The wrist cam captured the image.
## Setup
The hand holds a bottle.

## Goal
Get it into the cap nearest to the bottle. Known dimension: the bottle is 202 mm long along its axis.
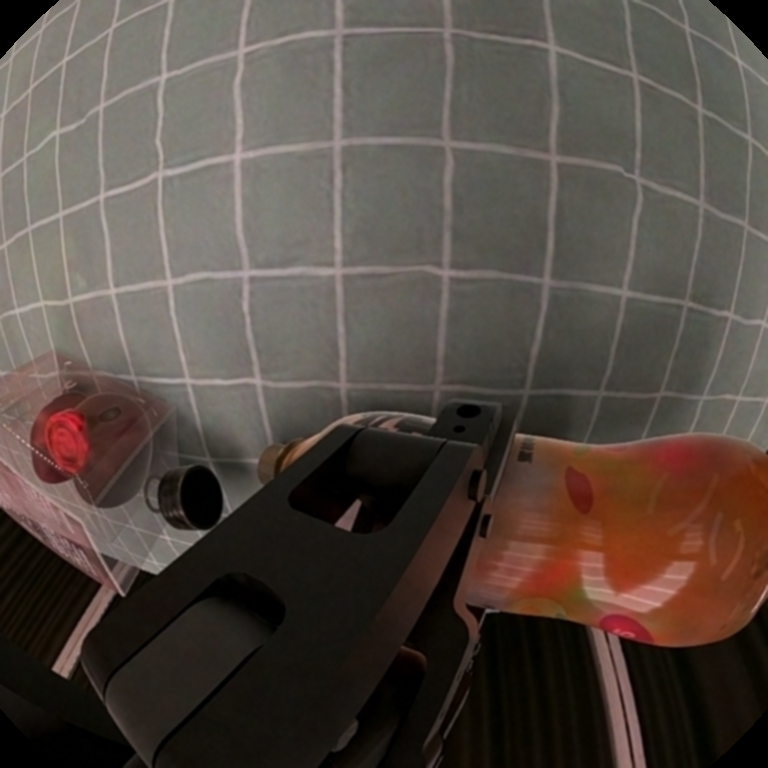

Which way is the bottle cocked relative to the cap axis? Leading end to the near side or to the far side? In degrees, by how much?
15° to the far side
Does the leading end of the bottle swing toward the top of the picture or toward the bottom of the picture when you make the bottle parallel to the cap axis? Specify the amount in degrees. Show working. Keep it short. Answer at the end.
Leading end at x=274, y=466
50 mm back along its center line: x=363, y=491
If it were straight, that would be at x=374, y=449
The difference has a component of 38.7 px toward the bottom of the picture
At about 2.42 px/mm, that's 38.7 / 2.42 = 16.0 mm
Its back end leans asin(16.0 / 50) = 19° that way, so its leading end points toward the top of the picture
Answer: 19° down
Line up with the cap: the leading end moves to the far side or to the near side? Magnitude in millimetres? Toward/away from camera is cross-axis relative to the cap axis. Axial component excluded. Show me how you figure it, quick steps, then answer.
Leading end at x=274, y=466, cap at x=202, y=497
Gap along the axis ≈ 32.2 mm
Pushed straight in, it lands at x=223, y=473
Its miss has a component of 23.5 px to the far side
Scale that way ≈ 1.29 px/mm
Offset = 23.5 / 1.29 = 18.2 mm
Answer: 18.2 mm to the near side
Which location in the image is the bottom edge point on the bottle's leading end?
x=272, y=488
